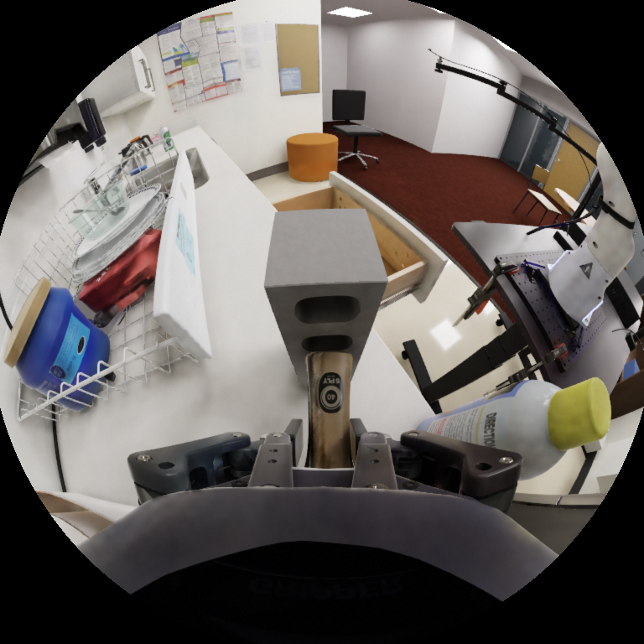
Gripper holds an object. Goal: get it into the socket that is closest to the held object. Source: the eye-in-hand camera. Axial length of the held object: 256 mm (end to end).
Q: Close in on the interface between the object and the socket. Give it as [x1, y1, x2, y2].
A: [230, 280, 460, 510]
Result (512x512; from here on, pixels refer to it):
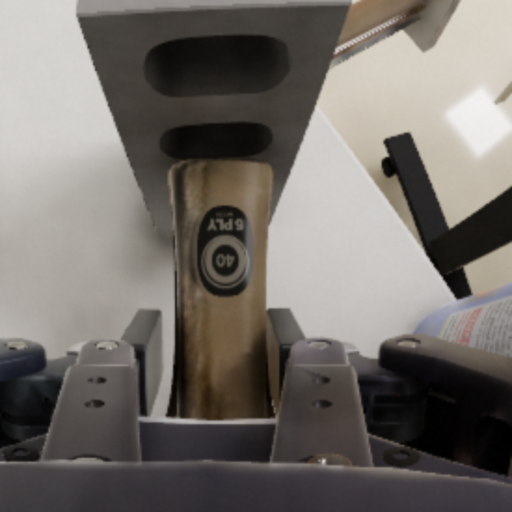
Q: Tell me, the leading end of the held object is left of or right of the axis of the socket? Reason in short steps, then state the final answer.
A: Leading end at (220, 170), socket at (216, 142)
Gap along the axis ≈ 4.8 mm
Pushed straight in, it lands at (220, 156)
Its miss has a component of 2.9 px right
Scale that way ≈ 3.23 px/mm
Offset = 2.9 / 3.23 = 0.9 mm
=> right
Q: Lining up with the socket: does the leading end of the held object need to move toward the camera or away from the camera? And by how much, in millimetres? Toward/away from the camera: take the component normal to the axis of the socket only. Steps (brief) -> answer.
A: Leading end at (220, 170), socket at (216, 142)
Gap along the axis ≈ 4.8 mm
Pushed straight in, it lands at (220, 156)
Its miss has a component of 14.3 px away from the camera
Scale that way ≈ 1.29 px/mm
Offset = 14.3 / 1.29 = 11.1 mm
=> toward, 11.1 mm
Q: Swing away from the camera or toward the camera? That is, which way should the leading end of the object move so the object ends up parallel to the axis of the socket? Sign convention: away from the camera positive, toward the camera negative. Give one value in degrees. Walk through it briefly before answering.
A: If it were straight, the object would be seen about 69° from end-on
It's seen about 69° from end-on
Its tail end leans 69 - 69 = 0°
=> 0
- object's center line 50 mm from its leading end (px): (218, 331)
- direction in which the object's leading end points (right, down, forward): [0.02, -0.87, 0.50]
